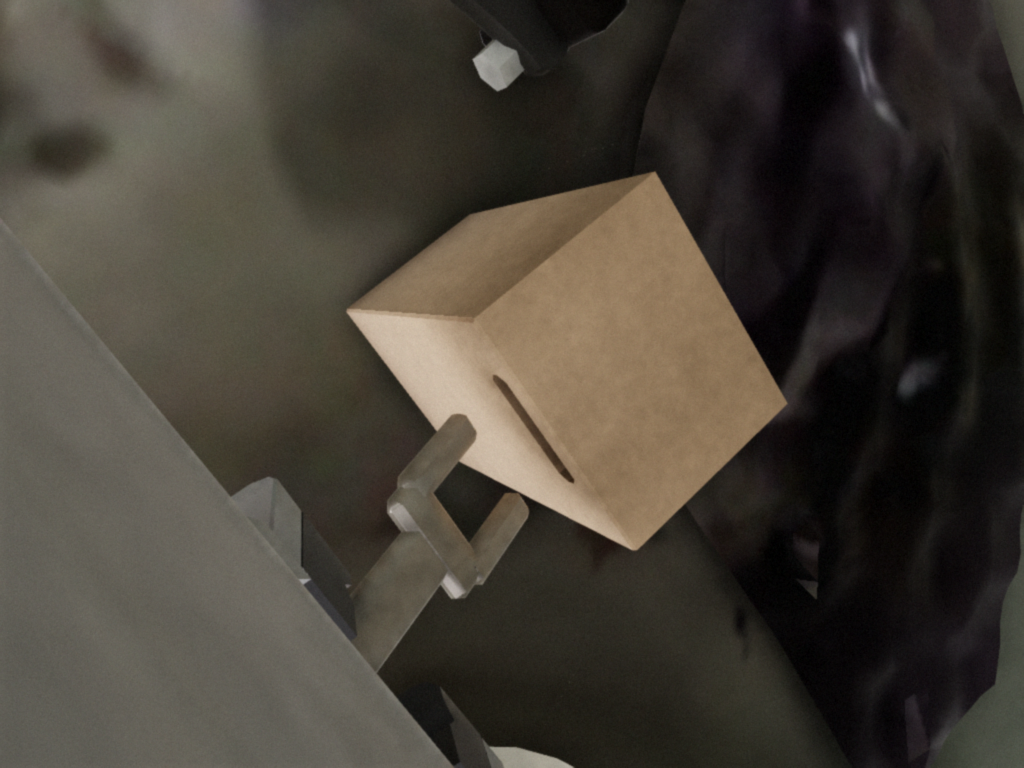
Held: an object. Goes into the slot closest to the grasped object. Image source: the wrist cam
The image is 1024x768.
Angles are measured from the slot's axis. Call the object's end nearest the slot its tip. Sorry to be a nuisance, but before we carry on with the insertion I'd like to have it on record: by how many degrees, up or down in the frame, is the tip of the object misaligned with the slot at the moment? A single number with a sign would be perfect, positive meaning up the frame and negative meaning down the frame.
+9°

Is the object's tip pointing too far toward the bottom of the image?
No

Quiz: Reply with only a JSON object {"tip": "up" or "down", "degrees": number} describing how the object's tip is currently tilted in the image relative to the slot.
{"tip": "up", "degrees": 9}

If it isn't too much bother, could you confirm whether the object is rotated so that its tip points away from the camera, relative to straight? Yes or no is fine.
Yes

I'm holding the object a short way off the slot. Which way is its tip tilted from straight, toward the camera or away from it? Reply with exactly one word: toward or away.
away

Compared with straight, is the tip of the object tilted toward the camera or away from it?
The tip is tilted 26° away from the camera.

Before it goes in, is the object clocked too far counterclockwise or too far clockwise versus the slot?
clockwise

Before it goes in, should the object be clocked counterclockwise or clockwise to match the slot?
counterclockwise

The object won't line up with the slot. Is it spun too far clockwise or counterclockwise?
It's spun 2° too far clockwise.
